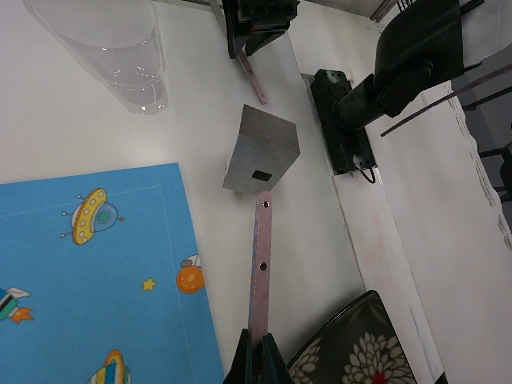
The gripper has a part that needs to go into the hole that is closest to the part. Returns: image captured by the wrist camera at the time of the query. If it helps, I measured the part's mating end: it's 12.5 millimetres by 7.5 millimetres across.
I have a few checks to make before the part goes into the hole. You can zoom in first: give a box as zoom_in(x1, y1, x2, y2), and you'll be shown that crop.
zoom_in(220, 150, 320, 250)
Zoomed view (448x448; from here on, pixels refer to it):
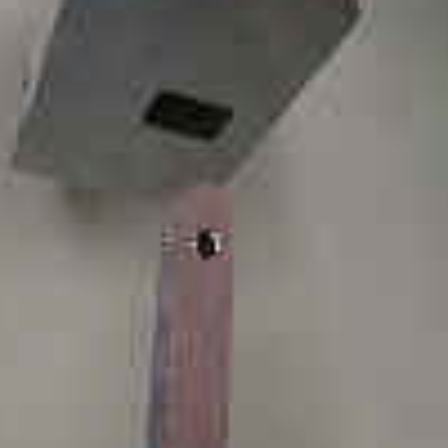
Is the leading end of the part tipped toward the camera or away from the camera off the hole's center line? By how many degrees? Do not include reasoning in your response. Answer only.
Toward, 14°
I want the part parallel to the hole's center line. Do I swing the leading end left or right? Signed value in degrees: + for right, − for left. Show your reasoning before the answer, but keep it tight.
Leading end at (200, 187)
30 mm back along its center line: (192, 346)
If it were straight, that would be at (197, 336)
The difference has a component of 4.6 px left
At about 5.8 px/mm, that's 4.6 / 5.8 = 0.8 mm
Its back end leans asin(0.8 / 30) = 2° that way, so its leading end points right
Answer: -2
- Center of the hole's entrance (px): (187, 117)
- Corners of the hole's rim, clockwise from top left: (158, 88), (237, 110), (213, 142), (139, 123)
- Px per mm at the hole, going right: 4.8
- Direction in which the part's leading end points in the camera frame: [0.07, -0.95, 0.32]
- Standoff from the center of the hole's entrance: 18.9 mm
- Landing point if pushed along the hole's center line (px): (201, 111)
